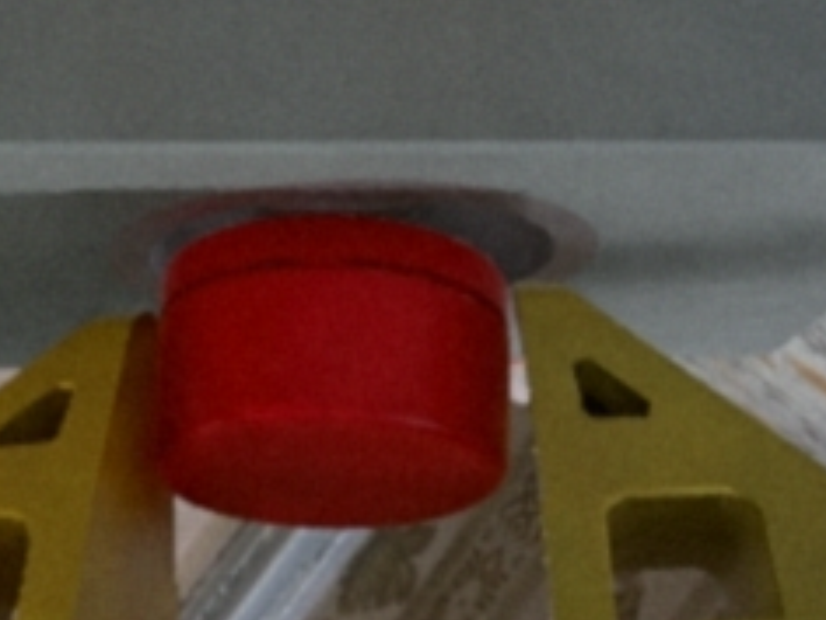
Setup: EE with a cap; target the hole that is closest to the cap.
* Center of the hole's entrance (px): (351, 260)
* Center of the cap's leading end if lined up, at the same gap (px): (352, 291)
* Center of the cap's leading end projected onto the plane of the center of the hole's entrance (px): (333, 262)

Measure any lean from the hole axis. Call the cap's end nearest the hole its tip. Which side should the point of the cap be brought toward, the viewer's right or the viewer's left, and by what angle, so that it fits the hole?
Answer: The viewer's left, 3°

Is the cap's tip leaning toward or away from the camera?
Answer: It's leaning away from the camera.
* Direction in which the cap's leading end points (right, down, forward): [0.00, -0.91, 0.42]
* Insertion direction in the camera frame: [-0.04, -0.96, 0.26]
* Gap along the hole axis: 2.8 mm
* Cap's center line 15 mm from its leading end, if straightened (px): (339, 467)
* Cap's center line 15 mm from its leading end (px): (329, 460)
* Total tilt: 10 degrees
